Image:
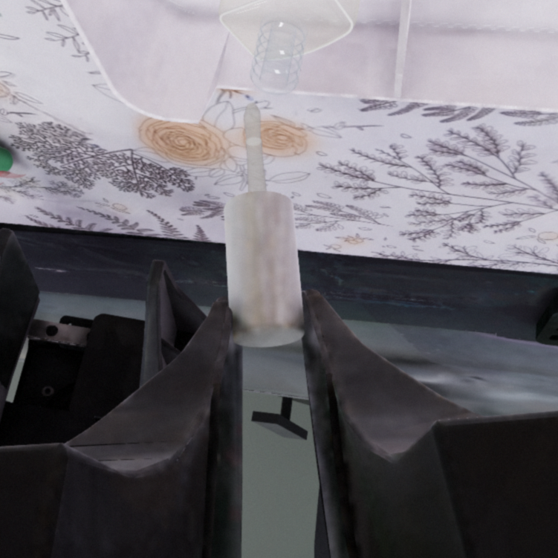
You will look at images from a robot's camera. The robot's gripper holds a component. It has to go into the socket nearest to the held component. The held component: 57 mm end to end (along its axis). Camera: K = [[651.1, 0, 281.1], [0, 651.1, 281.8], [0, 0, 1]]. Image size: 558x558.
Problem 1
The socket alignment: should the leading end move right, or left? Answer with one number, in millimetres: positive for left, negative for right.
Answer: -4.0
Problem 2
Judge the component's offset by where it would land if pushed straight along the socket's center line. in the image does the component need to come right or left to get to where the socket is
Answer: right
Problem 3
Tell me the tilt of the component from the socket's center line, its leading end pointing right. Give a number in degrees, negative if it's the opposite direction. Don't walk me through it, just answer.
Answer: -13
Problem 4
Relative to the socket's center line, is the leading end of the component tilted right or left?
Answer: left
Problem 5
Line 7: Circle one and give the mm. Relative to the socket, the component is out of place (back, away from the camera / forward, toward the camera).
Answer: Back, away from the camera, 4.9 mm
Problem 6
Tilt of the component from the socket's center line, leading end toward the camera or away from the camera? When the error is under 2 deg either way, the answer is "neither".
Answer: away
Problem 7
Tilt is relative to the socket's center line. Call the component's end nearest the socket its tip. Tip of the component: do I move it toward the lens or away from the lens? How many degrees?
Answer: Toward the lens, 3°
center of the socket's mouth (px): (273, 81)
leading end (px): (251, 105)
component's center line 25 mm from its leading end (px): (257, 199)
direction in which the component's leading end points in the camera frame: [-0.08, -0.93, 0.35]
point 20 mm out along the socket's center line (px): (258, 156)
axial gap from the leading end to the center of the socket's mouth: 4.3 mm
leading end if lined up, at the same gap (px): (270, 97)
